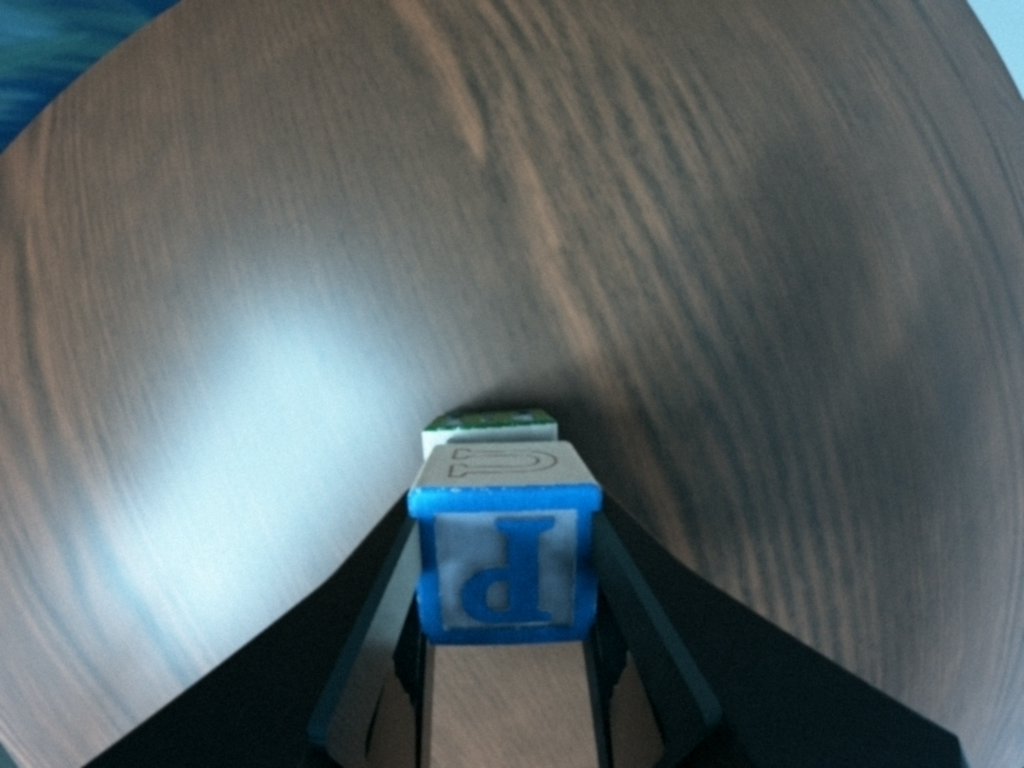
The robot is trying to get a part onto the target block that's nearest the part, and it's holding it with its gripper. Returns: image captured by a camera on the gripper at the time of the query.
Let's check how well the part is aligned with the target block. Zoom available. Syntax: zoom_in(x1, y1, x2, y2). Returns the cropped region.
zoom_in(360, 390, 610, 640)
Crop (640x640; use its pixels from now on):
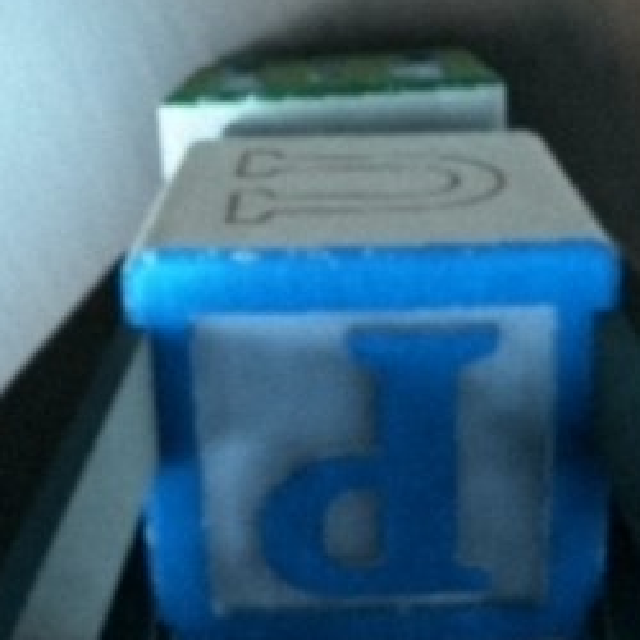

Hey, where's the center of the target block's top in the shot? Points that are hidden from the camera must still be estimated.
(342, 258)

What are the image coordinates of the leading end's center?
(365, 303)

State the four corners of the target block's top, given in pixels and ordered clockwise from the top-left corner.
(156, 97), (503, 74), (519, 405), (189, 428)

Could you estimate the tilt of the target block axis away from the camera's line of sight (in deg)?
15°

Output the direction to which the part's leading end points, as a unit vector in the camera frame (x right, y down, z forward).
[-0.04, -0.11, 0.99]

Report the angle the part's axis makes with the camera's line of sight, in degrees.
21°

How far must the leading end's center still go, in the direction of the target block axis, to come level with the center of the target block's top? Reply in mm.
Hard to tell from nearly end-on: about 0 to 5 mm. A look from the side would settle it.

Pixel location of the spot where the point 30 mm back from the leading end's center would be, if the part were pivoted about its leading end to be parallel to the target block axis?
(377, 437)

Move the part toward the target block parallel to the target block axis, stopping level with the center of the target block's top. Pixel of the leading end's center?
(365, 294)

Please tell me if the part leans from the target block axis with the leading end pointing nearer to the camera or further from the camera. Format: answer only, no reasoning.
nearer

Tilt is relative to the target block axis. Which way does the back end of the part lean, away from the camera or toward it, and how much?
Away from the camera, 4 degrees.

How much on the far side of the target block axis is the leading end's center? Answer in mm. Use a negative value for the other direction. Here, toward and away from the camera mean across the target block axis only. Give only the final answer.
3.4

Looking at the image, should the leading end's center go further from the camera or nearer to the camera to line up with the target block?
nearer

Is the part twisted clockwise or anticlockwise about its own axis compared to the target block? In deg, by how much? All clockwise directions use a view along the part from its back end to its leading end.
clockwise, 3°

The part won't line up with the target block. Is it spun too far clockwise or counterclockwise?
It's spun 3° too far clockwise.
